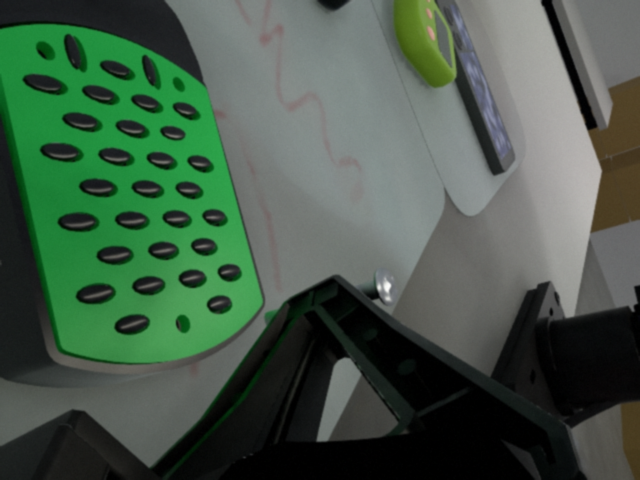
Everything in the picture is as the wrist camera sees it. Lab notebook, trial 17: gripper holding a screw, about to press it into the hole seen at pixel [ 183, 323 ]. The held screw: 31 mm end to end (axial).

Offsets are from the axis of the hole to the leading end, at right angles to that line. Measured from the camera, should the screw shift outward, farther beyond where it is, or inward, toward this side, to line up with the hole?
Inward

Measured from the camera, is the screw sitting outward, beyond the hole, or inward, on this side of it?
Outward

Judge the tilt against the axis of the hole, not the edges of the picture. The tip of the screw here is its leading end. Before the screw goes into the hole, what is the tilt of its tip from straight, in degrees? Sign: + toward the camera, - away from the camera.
+2°

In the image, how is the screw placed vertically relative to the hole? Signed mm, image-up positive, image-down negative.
-5 mm
